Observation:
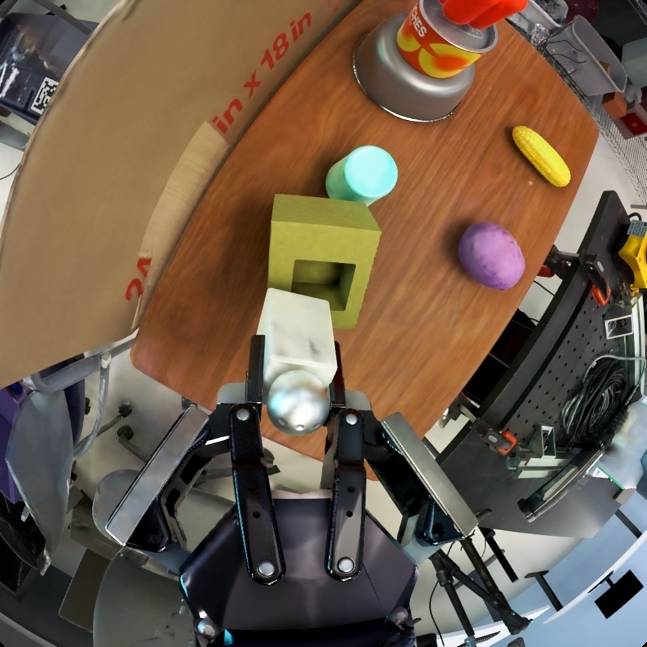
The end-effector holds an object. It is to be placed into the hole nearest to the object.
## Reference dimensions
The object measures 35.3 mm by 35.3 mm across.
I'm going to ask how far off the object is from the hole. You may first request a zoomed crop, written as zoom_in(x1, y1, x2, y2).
zoom_in(160, 230, 470, 540)
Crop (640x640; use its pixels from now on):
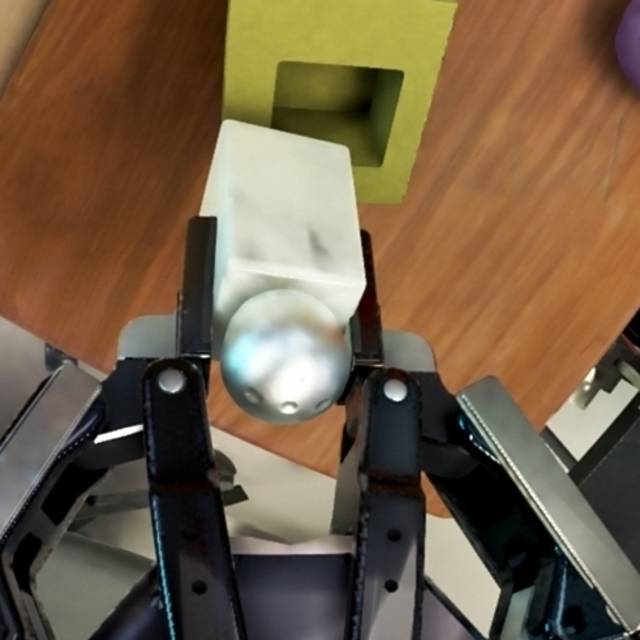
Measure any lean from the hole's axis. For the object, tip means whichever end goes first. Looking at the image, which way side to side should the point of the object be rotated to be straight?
Right
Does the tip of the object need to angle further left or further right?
Further right
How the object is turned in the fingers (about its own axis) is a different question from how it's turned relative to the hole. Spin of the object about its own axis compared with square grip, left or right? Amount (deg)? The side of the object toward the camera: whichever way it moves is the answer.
9° right
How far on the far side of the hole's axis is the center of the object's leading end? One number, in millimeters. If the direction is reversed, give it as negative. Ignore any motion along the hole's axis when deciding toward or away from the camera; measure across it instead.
+8.5
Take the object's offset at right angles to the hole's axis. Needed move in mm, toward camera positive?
8.5 mm
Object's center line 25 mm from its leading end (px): (274, 237)
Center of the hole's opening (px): (333, 117)
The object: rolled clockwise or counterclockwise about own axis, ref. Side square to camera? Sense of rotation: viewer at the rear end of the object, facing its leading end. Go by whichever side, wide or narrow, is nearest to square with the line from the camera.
Clockwise
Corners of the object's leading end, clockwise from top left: (223, 116), (350, 145), (312, 247), (196, 225)
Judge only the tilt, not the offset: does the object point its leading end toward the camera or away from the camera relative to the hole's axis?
Away
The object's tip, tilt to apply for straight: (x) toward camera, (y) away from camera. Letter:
x
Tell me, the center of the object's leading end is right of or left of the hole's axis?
Left
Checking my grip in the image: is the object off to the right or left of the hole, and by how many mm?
Left, 19.4 mm
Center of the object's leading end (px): (270, 186)
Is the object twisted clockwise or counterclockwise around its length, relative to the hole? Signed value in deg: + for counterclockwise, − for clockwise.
-11
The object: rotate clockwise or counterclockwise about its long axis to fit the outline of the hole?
Counterclockwise
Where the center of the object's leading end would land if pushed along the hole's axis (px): (270, 145)
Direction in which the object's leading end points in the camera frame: [-0.12, -0.52, 0.85]
